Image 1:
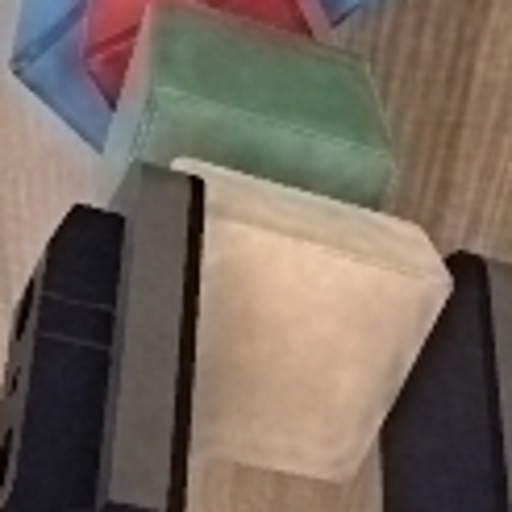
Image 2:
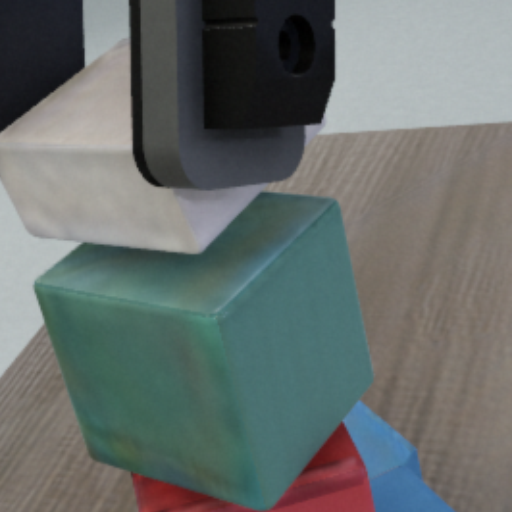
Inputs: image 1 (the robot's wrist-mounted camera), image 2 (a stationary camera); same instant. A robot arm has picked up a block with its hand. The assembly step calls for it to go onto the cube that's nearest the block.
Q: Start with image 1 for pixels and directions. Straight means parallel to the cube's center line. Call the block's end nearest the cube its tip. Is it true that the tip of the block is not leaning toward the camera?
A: Yes

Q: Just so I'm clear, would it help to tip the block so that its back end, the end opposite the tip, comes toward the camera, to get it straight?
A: No

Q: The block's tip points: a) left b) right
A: a

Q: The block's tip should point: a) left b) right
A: b

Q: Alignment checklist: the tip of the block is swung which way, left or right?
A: left

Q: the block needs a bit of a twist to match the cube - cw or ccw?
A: ccw

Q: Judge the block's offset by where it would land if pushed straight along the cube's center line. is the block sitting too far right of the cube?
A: yes

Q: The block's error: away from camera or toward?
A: Away from the camera.

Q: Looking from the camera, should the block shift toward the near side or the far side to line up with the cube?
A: Near side
